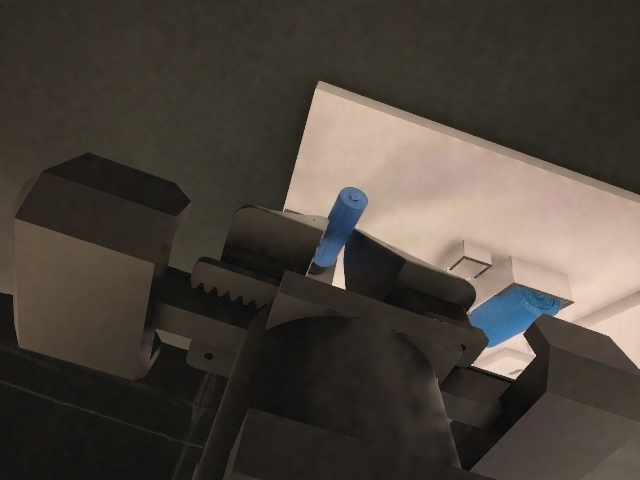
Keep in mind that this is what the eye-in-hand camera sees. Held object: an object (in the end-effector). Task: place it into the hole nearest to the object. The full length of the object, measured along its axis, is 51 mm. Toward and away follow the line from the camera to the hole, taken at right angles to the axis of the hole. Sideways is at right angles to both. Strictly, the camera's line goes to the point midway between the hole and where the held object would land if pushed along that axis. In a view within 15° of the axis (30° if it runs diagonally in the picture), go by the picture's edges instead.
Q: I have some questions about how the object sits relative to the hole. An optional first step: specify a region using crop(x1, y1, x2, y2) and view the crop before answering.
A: crop(270, 180, 380, 290)
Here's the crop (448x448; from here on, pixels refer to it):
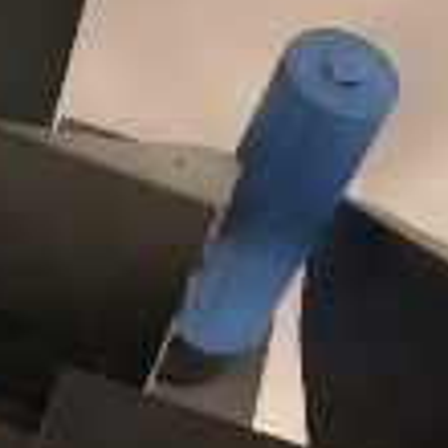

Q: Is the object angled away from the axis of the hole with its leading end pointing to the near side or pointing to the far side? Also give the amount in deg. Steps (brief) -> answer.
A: If it were straight, the object would be seen about 35° from end-on
It's seen about 40° from end-on
Its tail end leans 40 - 35 = 5° to the far side, so its leading end points to the near side
Answer: Near side, 5°

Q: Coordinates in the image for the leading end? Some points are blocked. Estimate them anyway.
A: x=212, y=314

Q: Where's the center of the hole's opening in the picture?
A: x=180, y=336

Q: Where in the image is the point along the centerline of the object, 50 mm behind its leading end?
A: x=342, y=69

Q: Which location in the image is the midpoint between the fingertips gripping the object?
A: x=280, y=201

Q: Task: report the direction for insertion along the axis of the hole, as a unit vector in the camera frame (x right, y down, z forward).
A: [-0.25, 0.54, 0.80]

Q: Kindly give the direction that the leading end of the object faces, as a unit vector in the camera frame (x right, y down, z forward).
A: [-0.30, 0.60, 0.74]

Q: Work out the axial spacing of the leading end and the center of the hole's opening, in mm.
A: 8.4 mm

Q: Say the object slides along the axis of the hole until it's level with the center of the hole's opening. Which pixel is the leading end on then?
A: x=198, y=343

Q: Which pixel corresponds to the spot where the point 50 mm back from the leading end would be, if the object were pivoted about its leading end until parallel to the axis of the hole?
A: x=326, y=91
